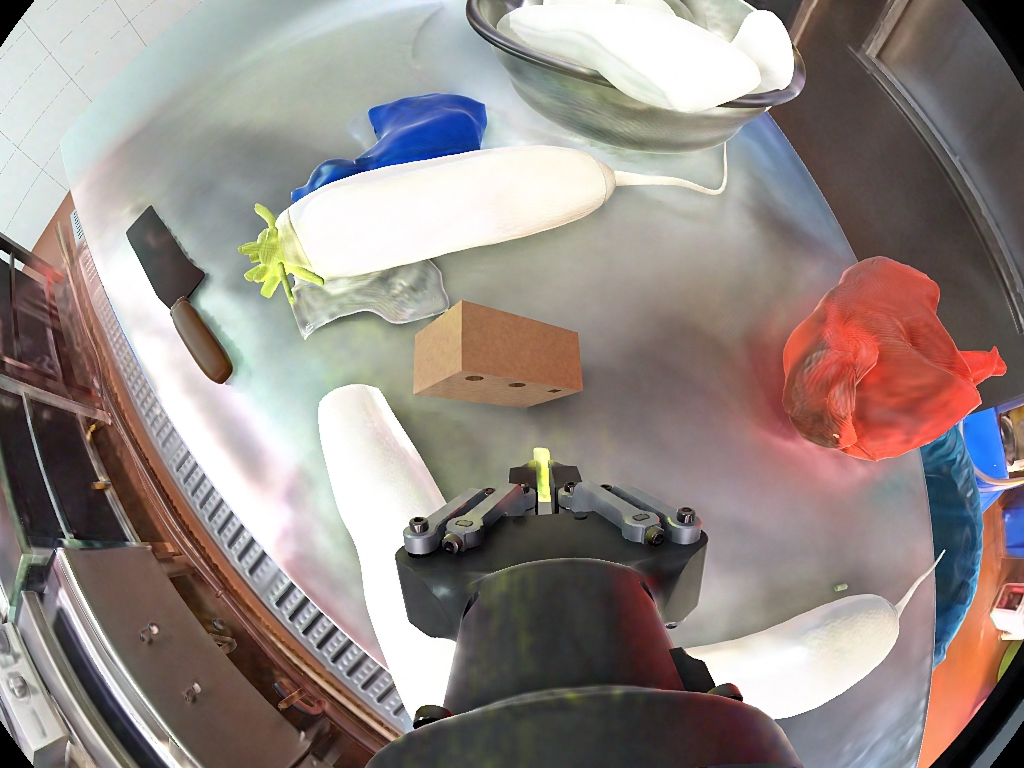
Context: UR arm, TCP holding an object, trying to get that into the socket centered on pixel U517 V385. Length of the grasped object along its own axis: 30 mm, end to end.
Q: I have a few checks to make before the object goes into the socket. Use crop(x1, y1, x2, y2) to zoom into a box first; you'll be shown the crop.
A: crop(460, 350, 650, 540)
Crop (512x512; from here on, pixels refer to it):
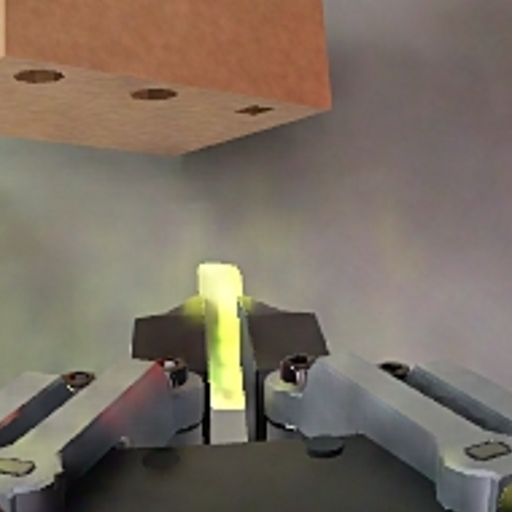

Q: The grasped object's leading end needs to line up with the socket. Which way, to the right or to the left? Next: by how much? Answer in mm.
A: 11.1 mm left

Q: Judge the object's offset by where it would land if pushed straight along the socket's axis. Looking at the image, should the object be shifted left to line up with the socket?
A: Yes

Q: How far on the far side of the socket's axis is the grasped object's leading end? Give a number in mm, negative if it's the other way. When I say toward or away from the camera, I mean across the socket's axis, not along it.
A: +14.5
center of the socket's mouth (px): (154, 94)
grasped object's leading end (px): (217, 263)
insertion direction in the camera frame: [-0.04, -0.97, 0.26]
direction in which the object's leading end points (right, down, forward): [-0.02, -0.92, 0.39]
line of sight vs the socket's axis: 75.3°
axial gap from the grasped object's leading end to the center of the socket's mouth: 32.1 mm
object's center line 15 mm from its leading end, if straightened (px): (221, 337)
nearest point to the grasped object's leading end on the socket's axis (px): (161, 258)
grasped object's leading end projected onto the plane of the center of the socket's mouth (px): (209, 109)
